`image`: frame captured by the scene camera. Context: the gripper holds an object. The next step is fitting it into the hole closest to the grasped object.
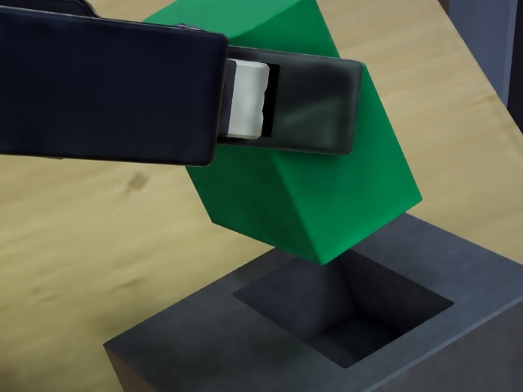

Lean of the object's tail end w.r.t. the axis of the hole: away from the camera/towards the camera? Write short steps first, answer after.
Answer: If it were straight, the object would be seen about 66° from end-on
It's seen about 68° from end-on
Its tail end leans 68 - 66 = 2° away from the camera, so its leading end points towards the camera
Answer: away
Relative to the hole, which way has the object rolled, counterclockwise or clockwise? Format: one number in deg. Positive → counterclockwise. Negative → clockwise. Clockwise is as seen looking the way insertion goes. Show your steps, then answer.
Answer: Across its leading end, its midline runs from (263, 243) to (359, 181)
Matched to the hole, that would run from (262, 242) to (360, 181)
So it's rolled about 2° counterclockwise
Answer: 2
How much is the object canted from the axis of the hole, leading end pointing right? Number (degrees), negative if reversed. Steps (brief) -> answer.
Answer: Leading end at (311, 211)
50 mm back along its center line: (232, 39)
If it were straight, that would be at (246, 36)
The difference has a component of 13.9 px left
At about 4.09 px/mm, that's 13.9 / 4.09 = 3.4 mm
Its tail end leans asin(3.4 / 50) = 4° that way, so its leading end points right
Answer: 4
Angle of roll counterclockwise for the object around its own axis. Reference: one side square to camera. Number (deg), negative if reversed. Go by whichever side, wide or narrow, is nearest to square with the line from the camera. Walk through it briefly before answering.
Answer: Across its leading end, its midline runs from (263, 243) to (359, 181)
Square to the camera, that would run from (256, 236) to (367, 186)
So it's rolled about 22° counterclockwise
Answer: 22
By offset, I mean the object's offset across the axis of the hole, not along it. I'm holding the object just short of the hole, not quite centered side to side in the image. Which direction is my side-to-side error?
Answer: Rightward.
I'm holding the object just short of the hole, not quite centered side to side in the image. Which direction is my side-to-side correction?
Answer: Leftward.
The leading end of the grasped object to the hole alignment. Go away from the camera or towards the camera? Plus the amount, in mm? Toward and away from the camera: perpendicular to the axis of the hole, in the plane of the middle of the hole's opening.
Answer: towards, 3.3 mm
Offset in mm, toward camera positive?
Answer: -3.3 mm
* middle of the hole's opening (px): (336, 298)
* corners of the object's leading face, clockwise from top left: (210, 222), (301, 165), (424, 199), (323, 266)
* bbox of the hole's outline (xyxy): [230, 238, 456, 369]
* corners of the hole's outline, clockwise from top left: (230, 294), (330, 238), (456, 303), (345, 369)
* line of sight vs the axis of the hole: 63 degrees
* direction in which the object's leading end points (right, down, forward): [0.40, 0.85, 0.35]
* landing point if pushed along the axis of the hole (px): (341, 290)
